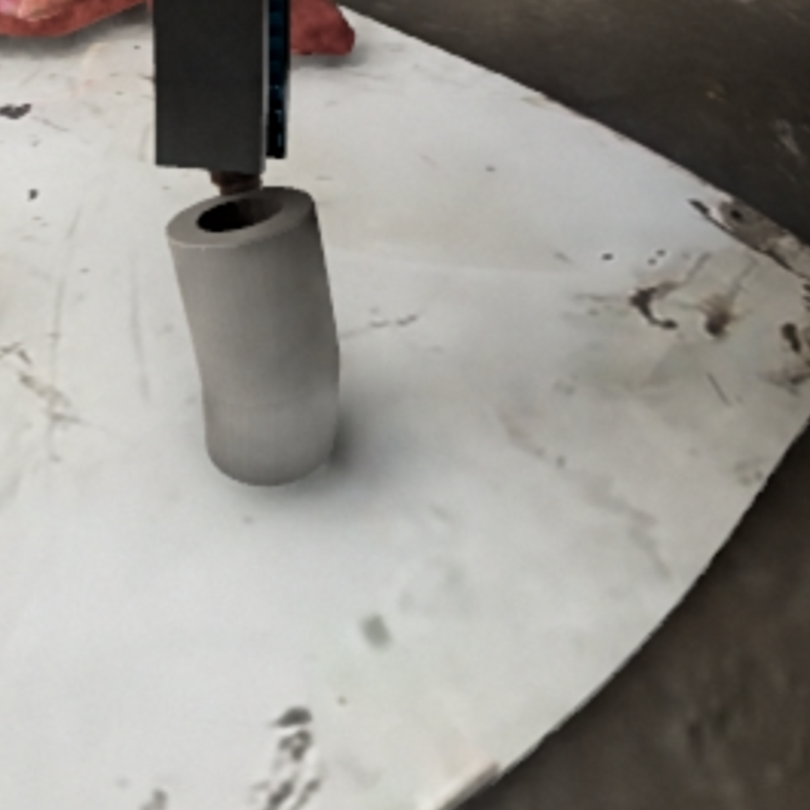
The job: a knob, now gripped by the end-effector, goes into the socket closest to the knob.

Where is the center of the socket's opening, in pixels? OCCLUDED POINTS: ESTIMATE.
[239, 213]
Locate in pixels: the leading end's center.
[241, 191]
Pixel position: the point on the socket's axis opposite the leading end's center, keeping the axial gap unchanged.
[236, 202]
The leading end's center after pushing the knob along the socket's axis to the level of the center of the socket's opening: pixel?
[244, 202]
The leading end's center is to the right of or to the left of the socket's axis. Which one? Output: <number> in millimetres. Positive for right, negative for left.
+1.2
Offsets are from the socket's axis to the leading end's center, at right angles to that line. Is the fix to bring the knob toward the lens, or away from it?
Toward the lens, 5.0 mm.
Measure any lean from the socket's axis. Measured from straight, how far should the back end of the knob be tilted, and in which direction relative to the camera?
13°, toward the camera
